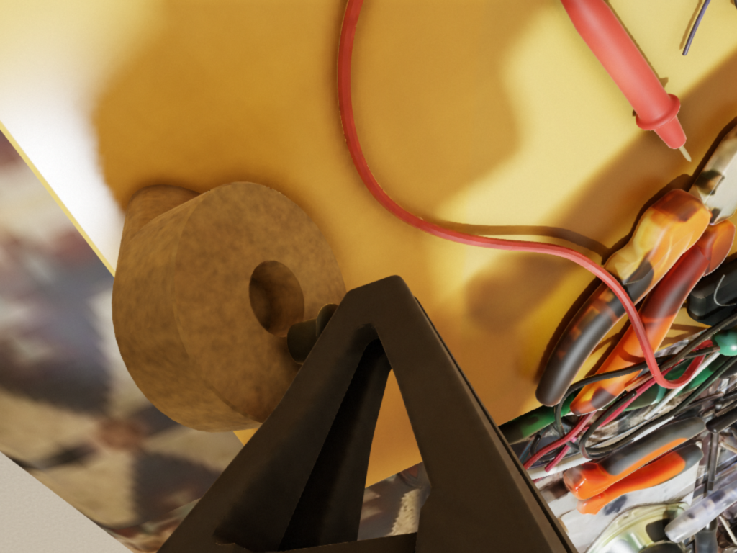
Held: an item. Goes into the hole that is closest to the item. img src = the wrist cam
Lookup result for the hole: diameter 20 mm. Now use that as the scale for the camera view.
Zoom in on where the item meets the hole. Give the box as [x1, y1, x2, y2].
[140, 170, 440, 470]
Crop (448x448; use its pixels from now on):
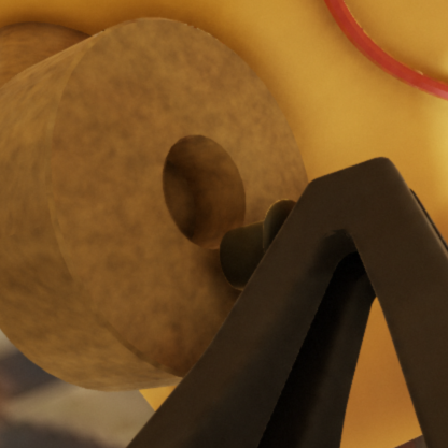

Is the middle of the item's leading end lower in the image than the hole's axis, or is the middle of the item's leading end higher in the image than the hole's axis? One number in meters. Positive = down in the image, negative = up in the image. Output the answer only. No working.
0.0126

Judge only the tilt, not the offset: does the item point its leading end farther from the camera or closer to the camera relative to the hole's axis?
closer

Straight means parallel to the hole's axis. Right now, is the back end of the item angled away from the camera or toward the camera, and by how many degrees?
Away from the camera, 6 degrees

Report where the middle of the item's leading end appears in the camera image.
(237, 260)

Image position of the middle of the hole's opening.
(206, 191)

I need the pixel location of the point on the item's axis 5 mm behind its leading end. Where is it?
(261, 254)

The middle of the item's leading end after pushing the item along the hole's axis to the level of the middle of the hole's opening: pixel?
(221, 263)

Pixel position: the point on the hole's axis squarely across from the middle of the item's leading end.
(221, 186)
